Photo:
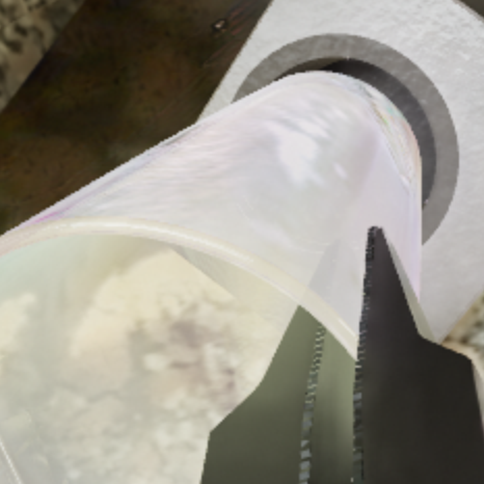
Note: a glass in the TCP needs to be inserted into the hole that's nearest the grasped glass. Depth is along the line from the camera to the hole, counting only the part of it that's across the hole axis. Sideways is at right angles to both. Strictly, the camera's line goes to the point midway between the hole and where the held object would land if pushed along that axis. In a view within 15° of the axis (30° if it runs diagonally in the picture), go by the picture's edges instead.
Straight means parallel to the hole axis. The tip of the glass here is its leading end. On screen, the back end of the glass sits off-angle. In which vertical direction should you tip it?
Up
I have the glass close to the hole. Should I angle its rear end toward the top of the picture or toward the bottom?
Top
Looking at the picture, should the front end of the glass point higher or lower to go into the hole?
lower
